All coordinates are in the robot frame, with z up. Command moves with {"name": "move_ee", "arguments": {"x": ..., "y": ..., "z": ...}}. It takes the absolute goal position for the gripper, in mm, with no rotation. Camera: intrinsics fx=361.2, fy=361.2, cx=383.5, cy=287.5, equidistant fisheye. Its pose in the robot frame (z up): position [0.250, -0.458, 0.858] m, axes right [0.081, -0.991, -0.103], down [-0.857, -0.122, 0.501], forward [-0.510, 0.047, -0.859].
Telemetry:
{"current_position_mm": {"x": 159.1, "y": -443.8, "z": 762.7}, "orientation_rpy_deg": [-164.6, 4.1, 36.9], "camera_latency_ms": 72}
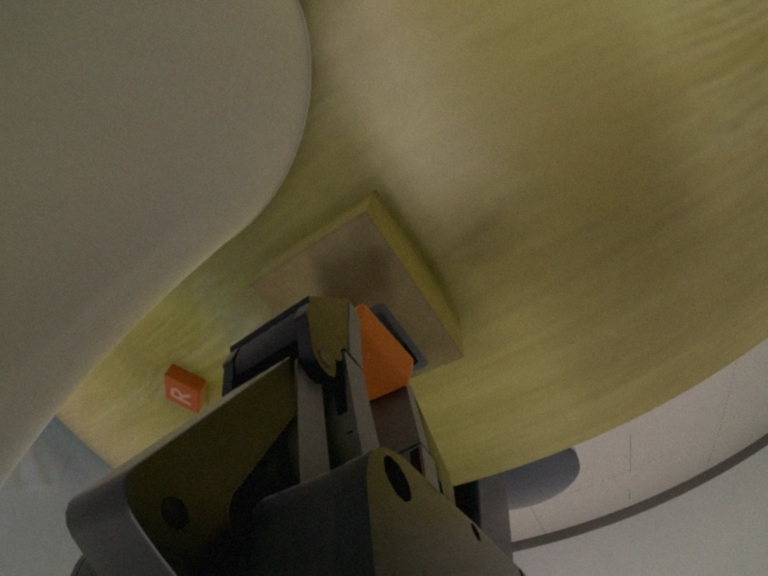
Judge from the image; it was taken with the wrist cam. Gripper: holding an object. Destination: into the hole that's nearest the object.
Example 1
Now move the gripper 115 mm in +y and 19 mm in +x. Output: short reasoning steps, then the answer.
Now at {"x": 159.1, "y": -443.8, "z": 762.7}
Move by {"x": 19.0, "y": 115.0, "z": 0.0}
x: 159.1 + 19.0 = 178.1
y: -443.8 + 115.0 = -328.8
z: 762.7 + 0.0 = 762.7
=> {"name": "move_ee", "arguments": {"x": 178.1, "y": -328.8, "z": 762.7}}
